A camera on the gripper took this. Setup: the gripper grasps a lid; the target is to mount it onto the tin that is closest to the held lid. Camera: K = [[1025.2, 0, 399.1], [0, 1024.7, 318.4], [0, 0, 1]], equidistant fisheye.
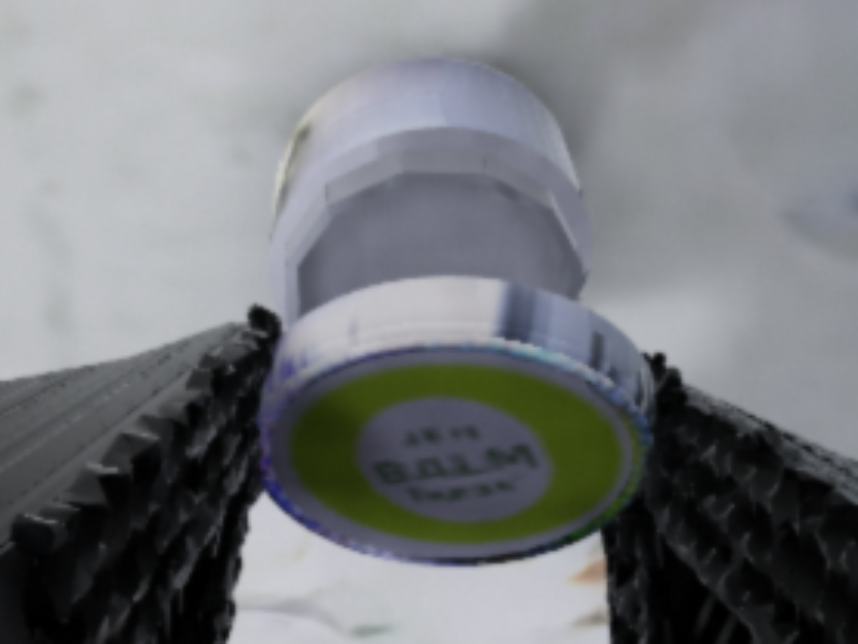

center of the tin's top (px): (434, 297)
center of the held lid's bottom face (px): (452, 417)
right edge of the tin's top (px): (584, 281)
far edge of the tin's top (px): (445, 403)
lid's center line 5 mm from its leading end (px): (450, 456)
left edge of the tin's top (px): (283, 313)
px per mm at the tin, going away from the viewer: 6.6
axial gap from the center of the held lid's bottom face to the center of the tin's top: 19 mm
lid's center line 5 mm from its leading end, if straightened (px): (456, 453)
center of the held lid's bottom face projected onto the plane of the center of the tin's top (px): (439, 296)

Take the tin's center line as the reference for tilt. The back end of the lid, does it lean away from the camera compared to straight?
Yes
